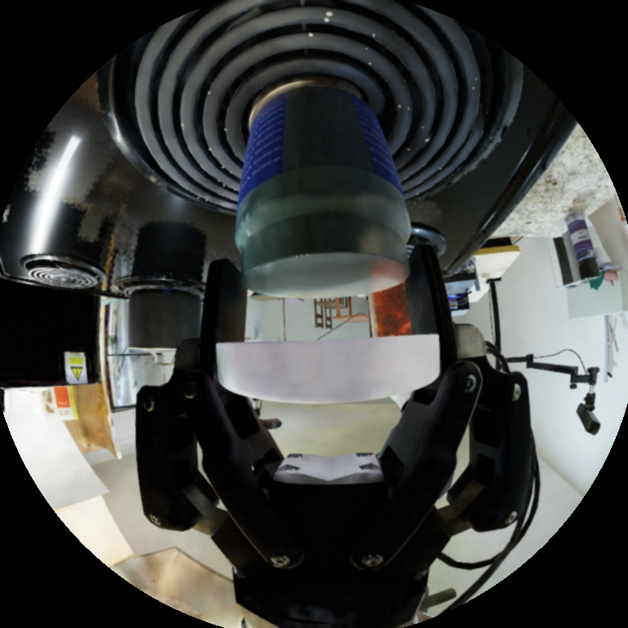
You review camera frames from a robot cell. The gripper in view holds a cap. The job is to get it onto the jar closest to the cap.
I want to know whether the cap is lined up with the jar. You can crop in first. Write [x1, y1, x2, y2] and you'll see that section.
[150, 130, 480, 460]
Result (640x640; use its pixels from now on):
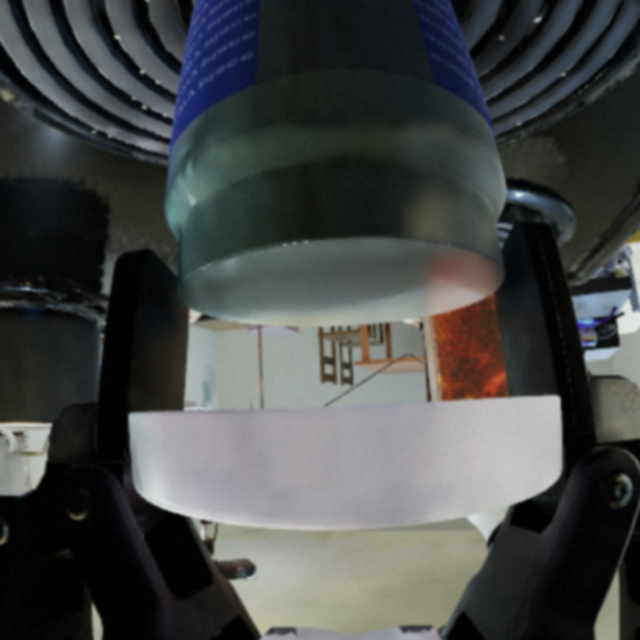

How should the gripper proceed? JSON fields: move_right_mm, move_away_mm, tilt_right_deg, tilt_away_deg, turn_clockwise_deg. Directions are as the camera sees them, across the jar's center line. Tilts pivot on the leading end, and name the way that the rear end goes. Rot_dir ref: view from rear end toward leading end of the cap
{"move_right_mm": 0.5, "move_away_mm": 7.4, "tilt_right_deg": 1, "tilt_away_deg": 1, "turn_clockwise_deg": 0}

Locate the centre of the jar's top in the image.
(340, 298)

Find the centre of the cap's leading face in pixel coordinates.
(342, 407)

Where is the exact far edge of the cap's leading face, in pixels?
(343, 409)

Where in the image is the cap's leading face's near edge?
(341, 402)

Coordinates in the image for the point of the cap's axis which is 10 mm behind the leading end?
(344, 470)

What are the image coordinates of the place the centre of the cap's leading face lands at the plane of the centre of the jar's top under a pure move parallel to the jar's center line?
(337, 288)
